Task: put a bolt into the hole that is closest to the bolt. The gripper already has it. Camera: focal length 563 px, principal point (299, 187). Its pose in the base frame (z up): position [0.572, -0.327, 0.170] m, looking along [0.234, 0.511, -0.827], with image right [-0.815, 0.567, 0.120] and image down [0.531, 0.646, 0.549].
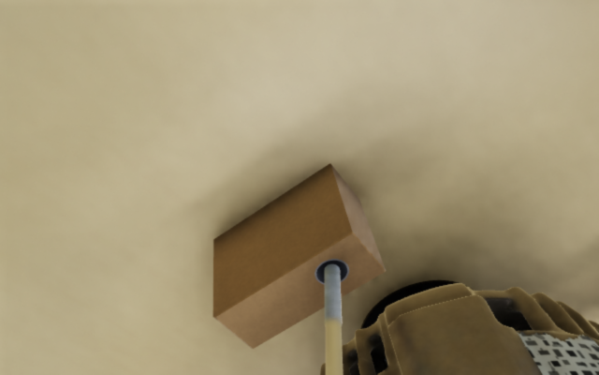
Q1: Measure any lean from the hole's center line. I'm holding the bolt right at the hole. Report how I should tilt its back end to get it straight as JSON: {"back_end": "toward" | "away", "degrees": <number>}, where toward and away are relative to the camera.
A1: {"back_end": "away", "degrees": 6}
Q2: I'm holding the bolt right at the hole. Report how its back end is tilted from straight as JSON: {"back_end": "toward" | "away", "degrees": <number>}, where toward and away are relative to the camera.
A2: {"back_end": "toward", "degrees": 6}
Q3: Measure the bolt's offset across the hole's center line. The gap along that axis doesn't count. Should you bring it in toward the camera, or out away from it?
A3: Out away from it
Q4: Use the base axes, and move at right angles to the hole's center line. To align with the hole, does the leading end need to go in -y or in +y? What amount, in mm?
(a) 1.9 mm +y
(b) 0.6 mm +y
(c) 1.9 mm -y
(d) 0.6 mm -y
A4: a
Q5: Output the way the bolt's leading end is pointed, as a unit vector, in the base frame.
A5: [-0.09, 0.15, -0.99]
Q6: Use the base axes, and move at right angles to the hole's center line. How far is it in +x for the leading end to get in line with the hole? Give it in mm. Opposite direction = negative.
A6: 1.0
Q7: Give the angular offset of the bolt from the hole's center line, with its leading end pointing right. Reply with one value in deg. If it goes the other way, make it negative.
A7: 8
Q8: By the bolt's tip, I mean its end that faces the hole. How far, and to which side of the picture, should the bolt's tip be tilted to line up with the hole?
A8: 8° to the left
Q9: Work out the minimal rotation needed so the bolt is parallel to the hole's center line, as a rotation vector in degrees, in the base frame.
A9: [-8, -5, 0]
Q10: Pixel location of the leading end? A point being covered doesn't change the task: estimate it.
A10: (332, 268)
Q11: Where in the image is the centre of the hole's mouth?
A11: (332, 272)
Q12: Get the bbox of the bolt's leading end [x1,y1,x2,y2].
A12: [324, 262, 339, 275]
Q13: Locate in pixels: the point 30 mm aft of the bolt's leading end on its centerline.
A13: (333, 339)
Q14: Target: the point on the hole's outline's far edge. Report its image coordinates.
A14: (334, 283)
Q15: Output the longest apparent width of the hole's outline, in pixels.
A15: 31 px
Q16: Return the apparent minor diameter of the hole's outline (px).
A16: 23 px
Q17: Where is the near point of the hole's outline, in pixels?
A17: (329, 260)
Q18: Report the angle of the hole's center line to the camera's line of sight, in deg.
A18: 43°
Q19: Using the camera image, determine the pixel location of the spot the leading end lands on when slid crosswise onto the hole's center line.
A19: (332, 274)
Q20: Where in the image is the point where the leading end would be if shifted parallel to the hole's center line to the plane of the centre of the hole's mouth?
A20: (331, 267)
